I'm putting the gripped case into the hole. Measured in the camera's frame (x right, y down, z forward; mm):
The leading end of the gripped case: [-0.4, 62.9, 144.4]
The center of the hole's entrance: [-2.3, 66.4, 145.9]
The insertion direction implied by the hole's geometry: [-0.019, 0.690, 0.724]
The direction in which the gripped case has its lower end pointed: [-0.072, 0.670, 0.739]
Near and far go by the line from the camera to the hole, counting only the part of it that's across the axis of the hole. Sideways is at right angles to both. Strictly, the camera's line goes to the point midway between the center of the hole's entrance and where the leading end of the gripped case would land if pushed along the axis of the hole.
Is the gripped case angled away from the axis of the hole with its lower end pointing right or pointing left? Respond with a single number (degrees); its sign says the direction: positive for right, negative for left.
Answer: -3

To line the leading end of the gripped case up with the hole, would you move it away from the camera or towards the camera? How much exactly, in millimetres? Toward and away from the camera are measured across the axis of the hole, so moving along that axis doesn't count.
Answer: Towards, 1.5 mm

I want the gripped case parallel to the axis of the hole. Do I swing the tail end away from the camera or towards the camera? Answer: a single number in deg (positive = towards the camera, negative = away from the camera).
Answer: -1

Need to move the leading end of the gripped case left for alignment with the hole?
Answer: Yes
